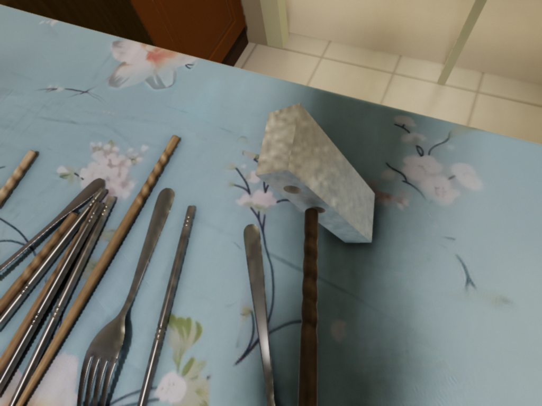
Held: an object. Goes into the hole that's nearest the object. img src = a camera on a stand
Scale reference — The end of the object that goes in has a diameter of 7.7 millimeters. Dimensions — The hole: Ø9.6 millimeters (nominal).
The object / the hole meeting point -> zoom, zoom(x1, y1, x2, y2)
zoom(250, 180, 350, 280)
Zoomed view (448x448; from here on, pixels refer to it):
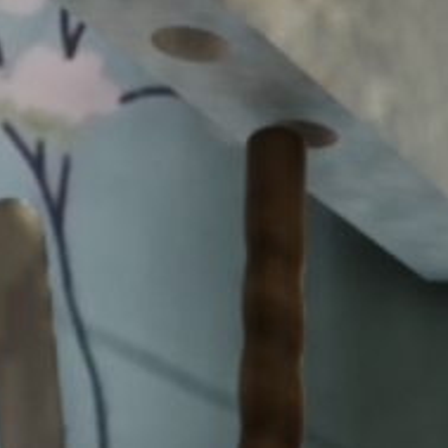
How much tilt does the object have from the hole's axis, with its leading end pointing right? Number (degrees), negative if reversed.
-6
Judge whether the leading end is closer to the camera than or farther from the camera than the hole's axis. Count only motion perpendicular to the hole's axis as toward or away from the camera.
Closer
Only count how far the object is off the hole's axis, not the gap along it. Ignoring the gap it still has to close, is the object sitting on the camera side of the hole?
Yes
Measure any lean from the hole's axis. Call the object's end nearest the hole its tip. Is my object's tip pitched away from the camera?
Yes.
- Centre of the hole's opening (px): (302,134)
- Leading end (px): (276,139)
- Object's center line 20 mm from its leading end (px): (273,278)
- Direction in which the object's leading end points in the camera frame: [0.09, -0.82, 0.56]
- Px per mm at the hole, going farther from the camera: 2.8
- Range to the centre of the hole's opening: 18.7 cm
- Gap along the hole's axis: 3.6 mm
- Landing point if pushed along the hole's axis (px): (280,113)
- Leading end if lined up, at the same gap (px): (298,159)
